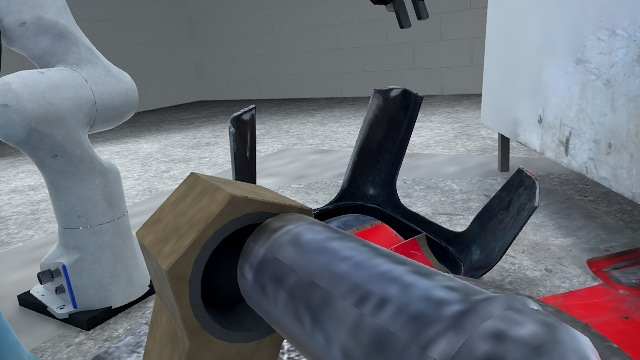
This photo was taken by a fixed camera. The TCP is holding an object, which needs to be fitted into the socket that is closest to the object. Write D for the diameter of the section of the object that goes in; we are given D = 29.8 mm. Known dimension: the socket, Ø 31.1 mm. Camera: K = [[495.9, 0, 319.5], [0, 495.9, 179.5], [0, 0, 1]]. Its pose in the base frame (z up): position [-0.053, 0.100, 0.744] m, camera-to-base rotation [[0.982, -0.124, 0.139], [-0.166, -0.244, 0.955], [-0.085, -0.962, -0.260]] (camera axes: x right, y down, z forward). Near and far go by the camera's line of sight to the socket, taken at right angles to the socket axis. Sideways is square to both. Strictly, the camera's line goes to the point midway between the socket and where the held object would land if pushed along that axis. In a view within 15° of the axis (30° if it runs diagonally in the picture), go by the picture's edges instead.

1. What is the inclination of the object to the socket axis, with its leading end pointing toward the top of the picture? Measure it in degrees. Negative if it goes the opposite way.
-1

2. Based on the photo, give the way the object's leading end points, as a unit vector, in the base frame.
[-0.36, 0.93, -0.04]

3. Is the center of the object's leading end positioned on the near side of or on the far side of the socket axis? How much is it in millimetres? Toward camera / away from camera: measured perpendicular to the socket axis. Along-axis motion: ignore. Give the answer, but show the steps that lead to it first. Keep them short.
Leading end at [286, 265], socket at [255, 278]
Gap along the axis ≈ 1.2 mm
Pushed straight in, it lands at [284, 263]
Its miss has a component of 14.9 px to the far side
Scale that way ≈ 3.0 px/mm
Offset = 14.9 / 3.0 = 5.0 mm
So: Far side, 5.0 mm

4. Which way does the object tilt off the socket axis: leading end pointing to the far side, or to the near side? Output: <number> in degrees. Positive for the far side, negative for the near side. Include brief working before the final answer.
Leading end at [286, 265]
50 mm back along its center line: [402, 338]
If it were straight, that would be at [405, 347]
The difference has a component of 7.3 px to the near side
At about 3.48 px/mm, that's 7.3 / 3.48 = 2.1 mm
Its back end leans asin(2.1 / 50) = 2° that way, so its leading end points to the far side
So: 2

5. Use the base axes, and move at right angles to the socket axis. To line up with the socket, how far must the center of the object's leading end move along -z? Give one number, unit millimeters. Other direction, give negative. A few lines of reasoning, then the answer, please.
Move toward the bottom of the picture ≈ 8.0 mm, along [-0.71, -0.29, -0.65]
Move to the far side ≈ -4.9 mm, along [0.60, 0.24, -0.76]
z: 8.0 × -0.65 + -4.9 × -0.76 = -1.5 mm
So: 1.5

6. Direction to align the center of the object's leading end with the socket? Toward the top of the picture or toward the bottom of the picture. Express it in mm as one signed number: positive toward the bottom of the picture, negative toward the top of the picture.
8.0

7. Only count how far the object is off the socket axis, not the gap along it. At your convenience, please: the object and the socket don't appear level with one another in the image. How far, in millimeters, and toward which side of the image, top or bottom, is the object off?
Toward the top, 8.0 mm

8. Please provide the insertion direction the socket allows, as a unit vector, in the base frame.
[-0.38, 0.93, 0.00]

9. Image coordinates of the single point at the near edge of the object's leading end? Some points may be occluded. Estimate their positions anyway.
[249, 235]

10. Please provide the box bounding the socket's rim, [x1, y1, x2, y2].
[200, 222, 304, 332]

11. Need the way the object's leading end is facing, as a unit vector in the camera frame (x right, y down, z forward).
[-0.51, -0.14, 0.85]
